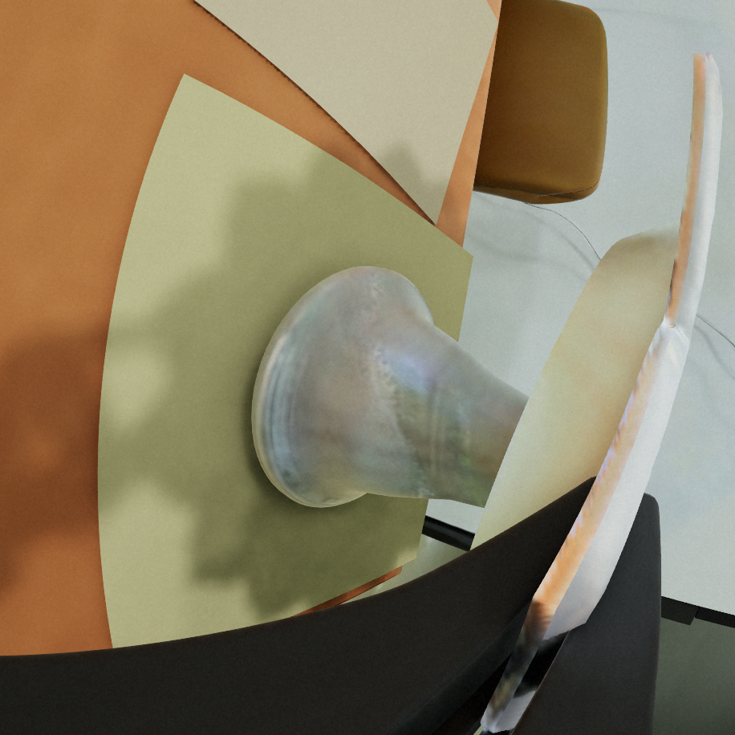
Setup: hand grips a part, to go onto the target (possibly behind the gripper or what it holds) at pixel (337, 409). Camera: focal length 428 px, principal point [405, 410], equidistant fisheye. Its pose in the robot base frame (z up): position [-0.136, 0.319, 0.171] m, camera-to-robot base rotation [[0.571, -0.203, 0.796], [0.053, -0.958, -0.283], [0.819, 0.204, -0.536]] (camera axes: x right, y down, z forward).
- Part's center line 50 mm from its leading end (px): [425, 419]
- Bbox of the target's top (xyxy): [118, 72, 474, 681]
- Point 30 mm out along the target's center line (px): [376, 419]
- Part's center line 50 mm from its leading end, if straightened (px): [429, 408]
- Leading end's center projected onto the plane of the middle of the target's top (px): [339, 387]
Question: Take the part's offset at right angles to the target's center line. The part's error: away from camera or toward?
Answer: Toward the camera.
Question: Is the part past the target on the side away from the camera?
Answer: No
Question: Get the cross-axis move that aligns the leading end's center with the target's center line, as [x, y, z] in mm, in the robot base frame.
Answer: [-1.8, -13.2, 0.0]
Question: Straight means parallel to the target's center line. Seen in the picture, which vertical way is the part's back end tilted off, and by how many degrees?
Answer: Down, 7°
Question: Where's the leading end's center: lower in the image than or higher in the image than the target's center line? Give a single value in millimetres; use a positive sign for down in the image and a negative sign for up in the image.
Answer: -13.0
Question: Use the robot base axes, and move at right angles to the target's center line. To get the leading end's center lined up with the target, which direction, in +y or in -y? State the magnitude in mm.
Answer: -y, 13.2 mm
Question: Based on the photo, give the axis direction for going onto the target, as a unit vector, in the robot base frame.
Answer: [0.00, 0.00, -1.00]
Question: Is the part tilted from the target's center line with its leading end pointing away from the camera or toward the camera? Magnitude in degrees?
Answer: Away, 1°
